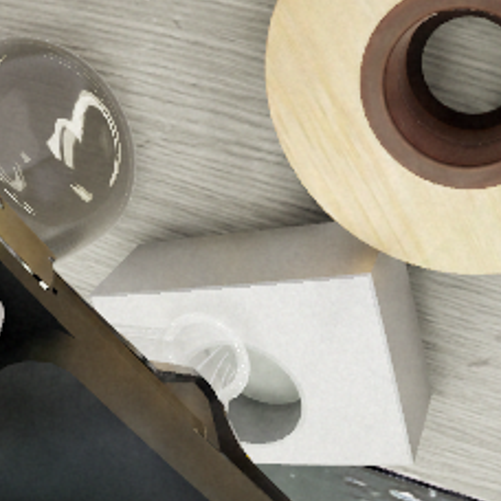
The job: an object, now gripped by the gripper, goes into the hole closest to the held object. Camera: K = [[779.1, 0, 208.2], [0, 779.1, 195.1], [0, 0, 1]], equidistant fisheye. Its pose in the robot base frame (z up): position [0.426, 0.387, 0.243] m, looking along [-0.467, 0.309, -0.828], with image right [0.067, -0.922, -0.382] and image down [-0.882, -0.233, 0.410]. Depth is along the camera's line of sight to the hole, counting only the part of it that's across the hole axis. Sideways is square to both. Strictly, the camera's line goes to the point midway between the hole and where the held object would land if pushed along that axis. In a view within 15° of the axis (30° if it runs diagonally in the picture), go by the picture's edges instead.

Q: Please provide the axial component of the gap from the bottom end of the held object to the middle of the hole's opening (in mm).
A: 8.1 mm

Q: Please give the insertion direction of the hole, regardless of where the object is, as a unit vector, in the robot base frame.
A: [0.00, 0.00, -1.00]

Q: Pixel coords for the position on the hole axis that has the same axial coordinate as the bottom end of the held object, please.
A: (233, 410)

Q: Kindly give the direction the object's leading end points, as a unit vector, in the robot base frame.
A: [-0.13, -0.13, -0.98]

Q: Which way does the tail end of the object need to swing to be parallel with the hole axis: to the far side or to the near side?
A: Far side

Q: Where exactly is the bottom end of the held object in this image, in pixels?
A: (206, 356)

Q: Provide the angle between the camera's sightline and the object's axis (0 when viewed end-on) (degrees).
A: 40°

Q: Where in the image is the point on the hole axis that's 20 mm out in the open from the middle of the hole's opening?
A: (220, 432)

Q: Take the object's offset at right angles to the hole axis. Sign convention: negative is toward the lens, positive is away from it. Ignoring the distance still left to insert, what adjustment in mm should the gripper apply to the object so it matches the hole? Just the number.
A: 15.7

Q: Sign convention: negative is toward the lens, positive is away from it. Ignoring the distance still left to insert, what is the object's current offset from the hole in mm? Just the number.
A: -15.7

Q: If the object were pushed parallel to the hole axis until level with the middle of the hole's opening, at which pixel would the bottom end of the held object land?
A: (215, 343)

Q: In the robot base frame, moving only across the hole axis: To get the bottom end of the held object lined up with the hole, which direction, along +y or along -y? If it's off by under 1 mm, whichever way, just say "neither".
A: -y

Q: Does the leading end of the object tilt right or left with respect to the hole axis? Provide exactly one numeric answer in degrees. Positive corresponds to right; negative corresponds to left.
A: 10

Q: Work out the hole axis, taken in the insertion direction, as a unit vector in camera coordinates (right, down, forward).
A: [0.38, -0.41, 0.83]

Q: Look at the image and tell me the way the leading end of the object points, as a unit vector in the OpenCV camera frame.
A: [0.49, -0.26, 0.83]

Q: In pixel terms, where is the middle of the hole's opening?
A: (241, 396)

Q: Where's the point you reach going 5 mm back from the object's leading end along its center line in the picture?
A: (199, 362)
